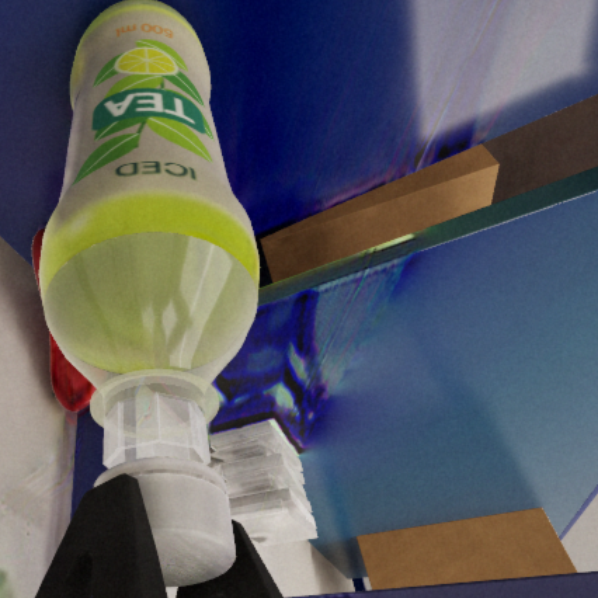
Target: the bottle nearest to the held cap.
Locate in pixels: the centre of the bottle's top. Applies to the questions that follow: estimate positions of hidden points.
[157, 463]
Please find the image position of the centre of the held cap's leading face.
[159, 493]
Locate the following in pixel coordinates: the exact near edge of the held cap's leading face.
[157, 456]
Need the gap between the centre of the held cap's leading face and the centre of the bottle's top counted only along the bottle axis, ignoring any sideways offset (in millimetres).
5 mm
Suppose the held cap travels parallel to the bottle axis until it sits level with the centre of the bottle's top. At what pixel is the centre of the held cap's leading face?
[158, 471]
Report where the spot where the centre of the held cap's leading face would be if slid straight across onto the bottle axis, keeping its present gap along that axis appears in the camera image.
[158, 485]
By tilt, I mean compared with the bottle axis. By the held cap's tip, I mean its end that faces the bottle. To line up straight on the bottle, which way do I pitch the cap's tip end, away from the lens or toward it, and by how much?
Toward the lens, 9.2°
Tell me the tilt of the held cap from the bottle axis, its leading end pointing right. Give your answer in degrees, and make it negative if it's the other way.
0.6
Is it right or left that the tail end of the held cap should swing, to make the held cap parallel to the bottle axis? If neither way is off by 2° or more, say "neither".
neither
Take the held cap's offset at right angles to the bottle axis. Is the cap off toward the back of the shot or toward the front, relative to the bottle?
Toward the back
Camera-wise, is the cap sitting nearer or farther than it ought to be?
farther
